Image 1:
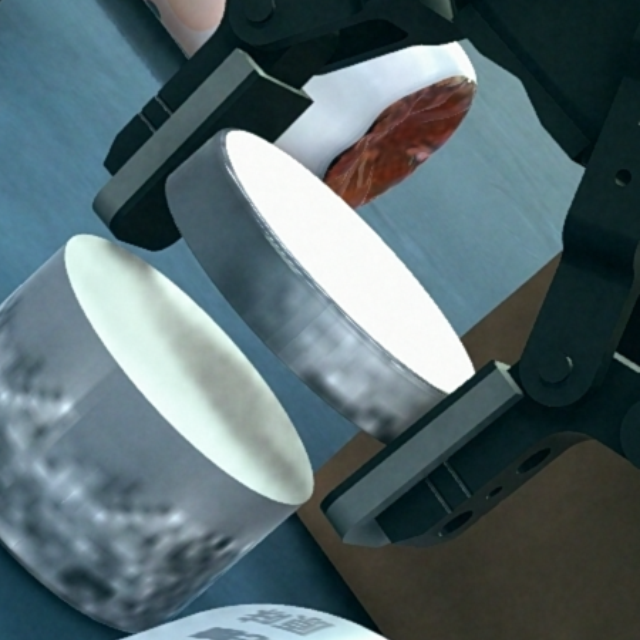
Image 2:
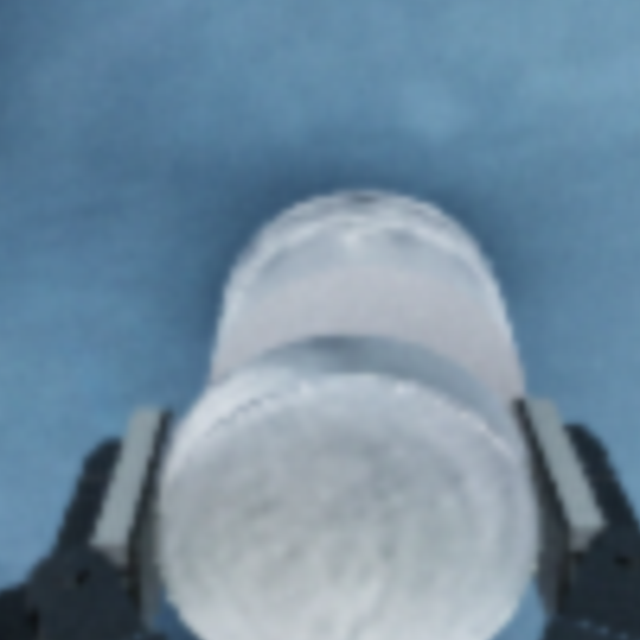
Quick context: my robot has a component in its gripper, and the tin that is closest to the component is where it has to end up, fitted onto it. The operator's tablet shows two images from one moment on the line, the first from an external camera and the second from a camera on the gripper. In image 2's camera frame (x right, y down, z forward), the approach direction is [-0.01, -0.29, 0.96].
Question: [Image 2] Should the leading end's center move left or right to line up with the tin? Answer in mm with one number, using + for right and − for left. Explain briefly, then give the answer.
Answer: Leading end at (346, 495), tin at (366, 409)
Gap along the axis ≈ 19.3 mm
Pushed straight on, it lands at (345, 428)
Its miss has a component of 22.0 px left
Scale that way ≈ 5.48 px/mm
Offset = 22.0 / 5.48 = 4.0 mm
So: 4.0

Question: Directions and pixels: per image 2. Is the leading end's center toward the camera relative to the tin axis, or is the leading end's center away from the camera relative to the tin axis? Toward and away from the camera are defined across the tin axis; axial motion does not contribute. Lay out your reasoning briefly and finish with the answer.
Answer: Image 2: leading end at (346, 495), tin at (366, 409)
Image 1: leading end at (298, 311), tin at (191, 366)
Let g be the gap along the axis, d the offset away from image 2's camera, and s the offset to the right in image 2
s ≈ -4.0 mm
In image 2 it looks 13.6 mm out along the axis: 0.55 g + 0.84 d + 0.01 s = 13.6
In image 1 it looks 19.1 mm out along the axis: 0.96 g + 0.27 d + 0.1 s = 19.1
Solving: g = 19.3 mm, d = 3.6 mm
So: Away

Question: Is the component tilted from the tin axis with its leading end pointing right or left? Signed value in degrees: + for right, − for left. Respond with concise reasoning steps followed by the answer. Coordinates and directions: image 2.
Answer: Leading end at (346, 495)
10 mm back along its center line: (348, 535)
If it were straight, that would be at (347, 534)
The difference has a component of 1.1 px right
At about 6.3 px/mm, that's 1.1 / 6.3 = 0.2 mm
Its tail end leans asin(0.2 / 10) = 1° that way, so its leading end points left
So: -1
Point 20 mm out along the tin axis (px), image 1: (278, 287)
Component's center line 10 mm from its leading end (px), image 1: (342, 270)
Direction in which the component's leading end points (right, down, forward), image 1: [-0.69, 0.66, 0.29]
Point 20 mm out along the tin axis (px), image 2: (370, 477)
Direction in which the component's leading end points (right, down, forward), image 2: [-0.03, -0.29, 0.96]
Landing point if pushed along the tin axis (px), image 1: (214, 387)
